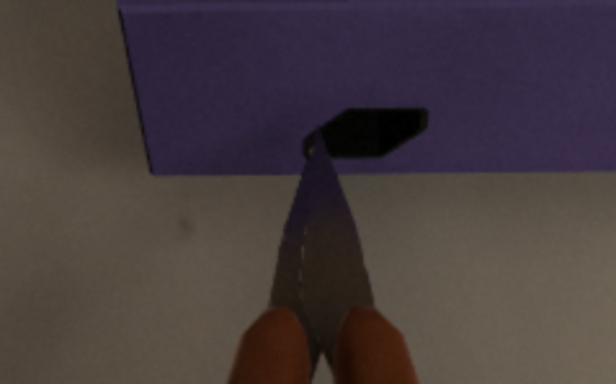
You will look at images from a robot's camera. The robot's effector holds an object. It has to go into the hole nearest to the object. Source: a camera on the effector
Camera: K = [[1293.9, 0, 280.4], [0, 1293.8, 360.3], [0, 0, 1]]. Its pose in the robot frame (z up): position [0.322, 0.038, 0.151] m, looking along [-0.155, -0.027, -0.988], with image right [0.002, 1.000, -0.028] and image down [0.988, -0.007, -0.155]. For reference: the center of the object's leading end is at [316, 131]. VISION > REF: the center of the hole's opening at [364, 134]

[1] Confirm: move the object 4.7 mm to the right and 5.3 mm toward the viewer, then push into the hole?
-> Not yet. That move goes the wrong way. Tilt the object's tail end 14 degrees away from the viewer, pivoting on its leading end. Move the object 4.7 mm to the right and 5.3 mm away from the viewer. Then guide it straight in.
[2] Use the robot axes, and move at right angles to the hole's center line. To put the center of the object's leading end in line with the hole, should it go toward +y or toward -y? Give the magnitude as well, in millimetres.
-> +y, 4.8 mm
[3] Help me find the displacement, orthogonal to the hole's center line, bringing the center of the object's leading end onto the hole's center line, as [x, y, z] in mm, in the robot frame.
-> [1.7, 4.8, -4.9]
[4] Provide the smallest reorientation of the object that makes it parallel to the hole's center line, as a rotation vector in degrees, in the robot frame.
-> [0, 14, -1]
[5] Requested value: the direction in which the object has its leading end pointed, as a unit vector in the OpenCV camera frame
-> [0.00, -0.75, 0.66]
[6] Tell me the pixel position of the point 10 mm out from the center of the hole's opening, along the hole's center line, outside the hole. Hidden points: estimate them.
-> [366, 216]
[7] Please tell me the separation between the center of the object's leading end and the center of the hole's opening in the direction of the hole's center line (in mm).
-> 3.6 mm
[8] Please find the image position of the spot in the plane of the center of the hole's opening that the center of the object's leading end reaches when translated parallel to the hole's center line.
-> [316, 101]
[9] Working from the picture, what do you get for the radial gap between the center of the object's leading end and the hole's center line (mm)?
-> 7.1 mm
